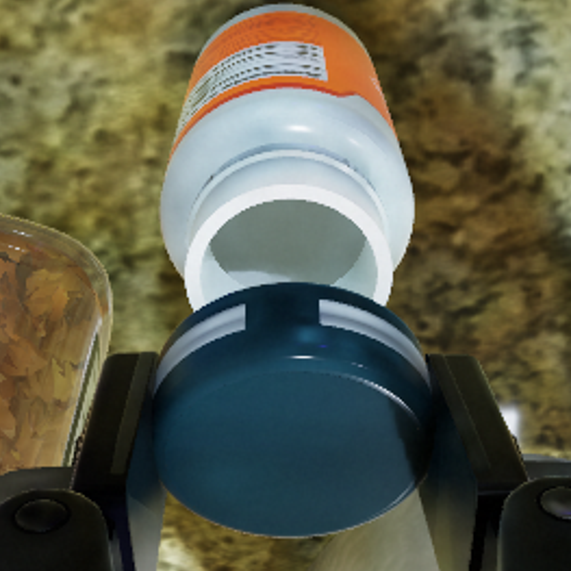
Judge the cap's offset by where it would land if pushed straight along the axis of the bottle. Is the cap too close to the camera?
Yes.
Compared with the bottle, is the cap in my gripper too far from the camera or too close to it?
It's too close to the camera.
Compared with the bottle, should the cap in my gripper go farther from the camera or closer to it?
It should go farther from the camera.
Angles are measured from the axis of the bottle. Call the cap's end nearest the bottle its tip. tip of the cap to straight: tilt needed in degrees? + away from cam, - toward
+9°
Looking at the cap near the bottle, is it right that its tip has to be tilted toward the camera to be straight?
No
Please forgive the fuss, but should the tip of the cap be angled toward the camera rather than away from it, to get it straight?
No
